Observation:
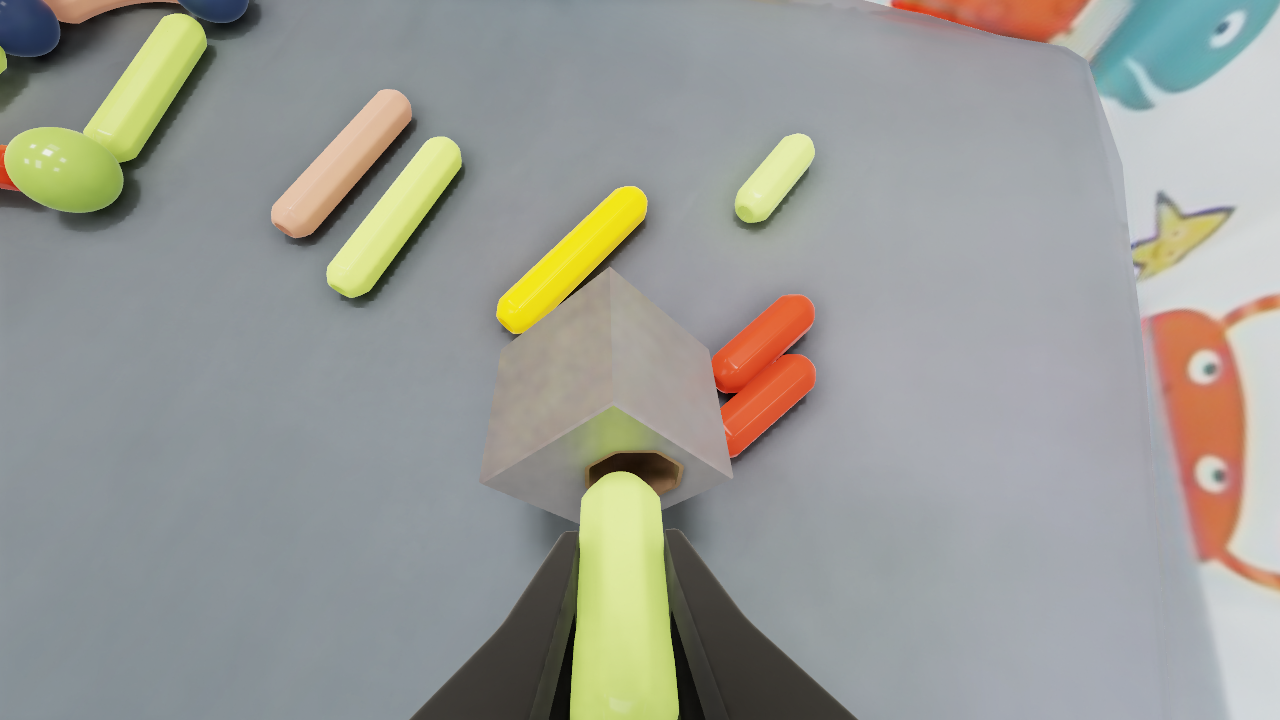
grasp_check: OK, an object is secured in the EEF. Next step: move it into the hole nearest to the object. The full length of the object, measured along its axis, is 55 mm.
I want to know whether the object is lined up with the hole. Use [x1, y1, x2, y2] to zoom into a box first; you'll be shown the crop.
[400, 270, 850, 720]
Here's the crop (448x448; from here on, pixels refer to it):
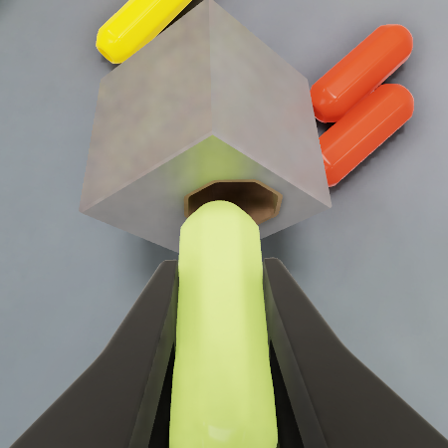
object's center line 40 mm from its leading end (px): [222, 393]
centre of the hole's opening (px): [232, 206]
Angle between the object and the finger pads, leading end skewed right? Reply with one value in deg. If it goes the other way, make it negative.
0.0
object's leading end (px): [219, 215]
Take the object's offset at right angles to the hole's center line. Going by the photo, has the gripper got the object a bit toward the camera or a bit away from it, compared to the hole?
A bit away from the camera, 1.6 mm.
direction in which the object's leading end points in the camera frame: [-0.04, -0.61, 0.79]
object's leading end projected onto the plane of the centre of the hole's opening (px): [218, 210]
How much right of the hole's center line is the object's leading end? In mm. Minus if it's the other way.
-3.3
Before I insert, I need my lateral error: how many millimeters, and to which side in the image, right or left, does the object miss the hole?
3.3 mm, left
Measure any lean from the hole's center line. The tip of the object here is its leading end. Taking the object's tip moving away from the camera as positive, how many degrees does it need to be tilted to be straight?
-10.4°
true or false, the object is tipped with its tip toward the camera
false
